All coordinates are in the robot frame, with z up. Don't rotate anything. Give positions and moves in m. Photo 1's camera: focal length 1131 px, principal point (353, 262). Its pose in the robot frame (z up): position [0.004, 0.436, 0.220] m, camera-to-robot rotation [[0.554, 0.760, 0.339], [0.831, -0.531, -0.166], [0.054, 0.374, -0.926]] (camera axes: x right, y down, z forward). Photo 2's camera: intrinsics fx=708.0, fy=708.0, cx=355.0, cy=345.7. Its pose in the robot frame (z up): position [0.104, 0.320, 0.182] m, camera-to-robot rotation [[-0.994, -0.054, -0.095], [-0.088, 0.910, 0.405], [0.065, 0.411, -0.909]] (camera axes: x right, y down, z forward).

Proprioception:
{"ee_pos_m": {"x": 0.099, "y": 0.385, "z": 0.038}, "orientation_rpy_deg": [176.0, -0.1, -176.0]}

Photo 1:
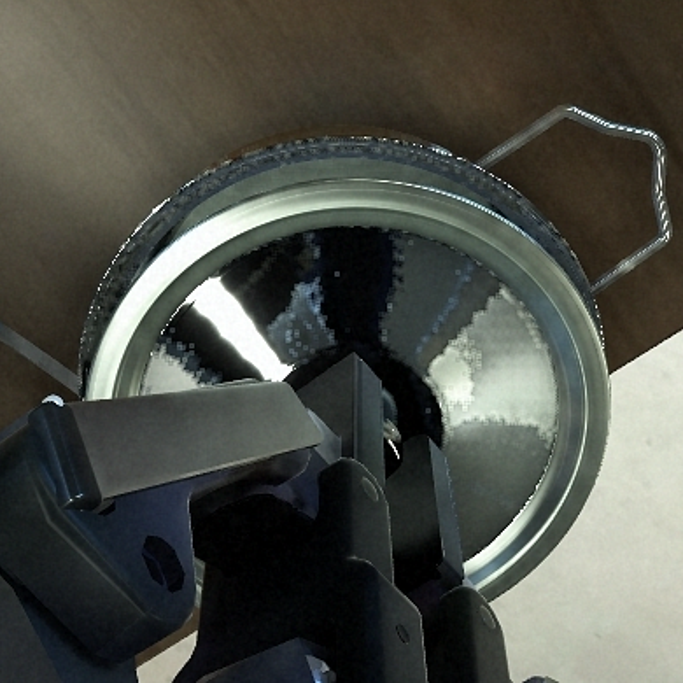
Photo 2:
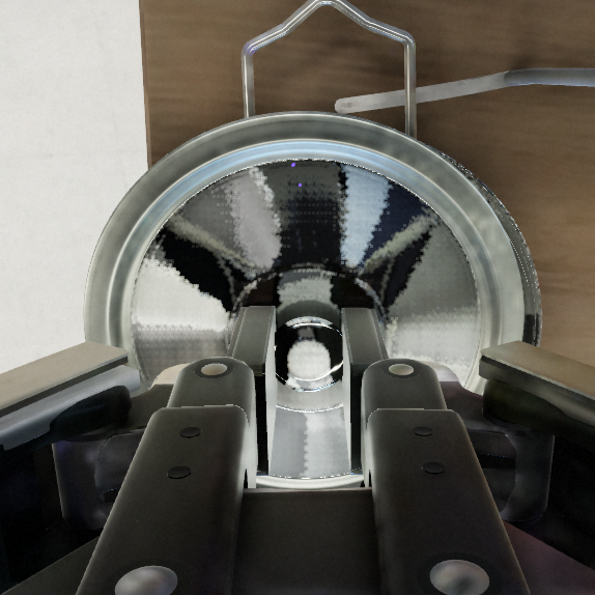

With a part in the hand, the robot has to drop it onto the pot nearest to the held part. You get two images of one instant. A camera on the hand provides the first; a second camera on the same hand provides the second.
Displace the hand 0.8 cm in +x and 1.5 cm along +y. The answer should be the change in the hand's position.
{"x": 0.008, "y": 0.015, "z": 0.000}
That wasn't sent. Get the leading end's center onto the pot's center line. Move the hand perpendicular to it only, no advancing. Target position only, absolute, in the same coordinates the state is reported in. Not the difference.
{"x": 0.093, "y": 0.388, "z": 0.038}
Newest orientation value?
[176.0, -0.1, -176.0]
